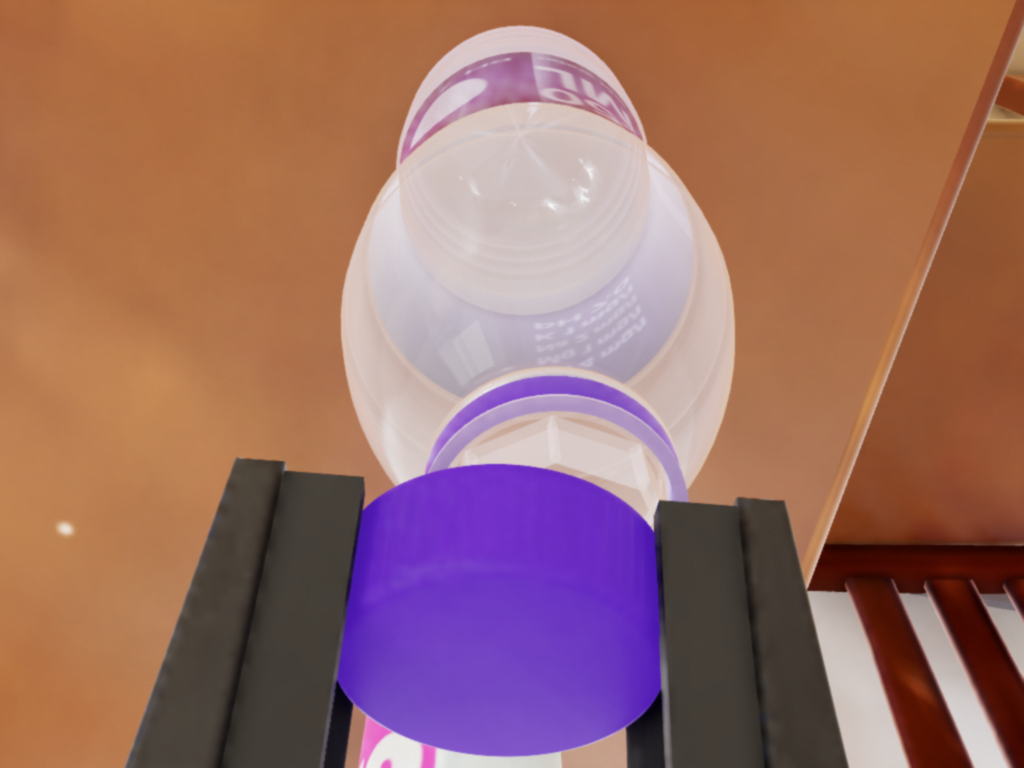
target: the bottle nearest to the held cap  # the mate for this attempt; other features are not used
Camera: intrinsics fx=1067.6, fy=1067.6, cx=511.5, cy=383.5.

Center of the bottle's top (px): (558,562)
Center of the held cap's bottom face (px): (502,573)
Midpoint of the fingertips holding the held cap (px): (503,553)
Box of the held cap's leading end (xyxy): [341, 461, 664, 665]
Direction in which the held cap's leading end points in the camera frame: [0.03, -0.67, 0.74]
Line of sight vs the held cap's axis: 52.1°
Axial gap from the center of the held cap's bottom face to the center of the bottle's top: 6.9 mm
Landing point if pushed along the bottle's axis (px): (502,536)
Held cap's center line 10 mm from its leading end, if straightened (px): (503,636)

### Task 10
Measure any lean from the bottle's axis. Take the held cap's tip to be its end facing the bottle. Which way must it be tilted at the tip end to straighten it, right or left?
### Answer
left

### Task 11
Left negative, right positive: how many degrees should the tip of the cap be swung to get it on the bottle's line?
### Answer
-3.3°

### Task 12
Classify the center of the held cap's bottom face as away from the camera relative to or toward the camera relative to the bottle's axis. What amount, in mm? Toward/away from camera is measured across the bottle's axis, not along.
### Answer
Toward, 3.7 mm

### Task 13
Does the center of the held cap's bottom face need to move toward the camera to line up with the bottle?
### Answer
No

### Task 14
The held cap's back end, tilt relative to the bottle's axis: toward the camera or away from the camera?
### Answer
Away

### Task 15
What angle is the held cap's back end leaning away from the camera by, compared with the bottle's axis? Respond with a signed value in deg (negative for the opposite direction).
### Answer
17.1
